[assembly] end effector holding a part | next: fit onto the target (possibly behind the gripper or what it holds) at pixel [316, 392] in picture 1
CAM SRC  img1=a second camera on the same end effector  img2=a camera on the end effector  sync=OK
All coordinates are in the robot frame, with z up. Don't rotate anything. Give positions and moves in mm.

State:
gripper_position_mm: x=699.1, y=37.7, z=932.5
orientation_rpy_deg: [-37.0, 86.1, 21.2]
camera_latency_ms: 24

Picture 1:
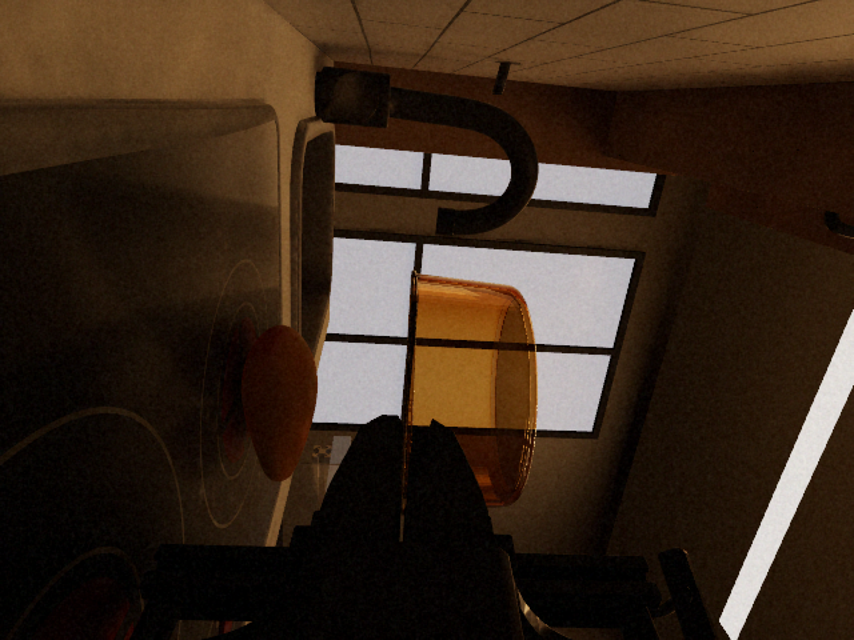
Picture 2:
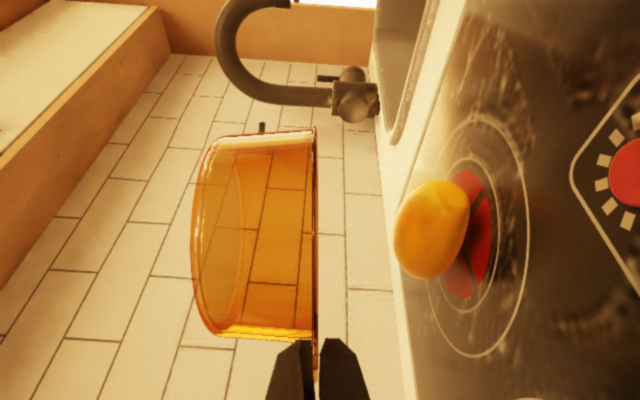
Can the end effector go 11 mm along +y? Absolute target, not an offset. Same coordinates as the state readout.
x=699.1, y=48.7, z=932.5
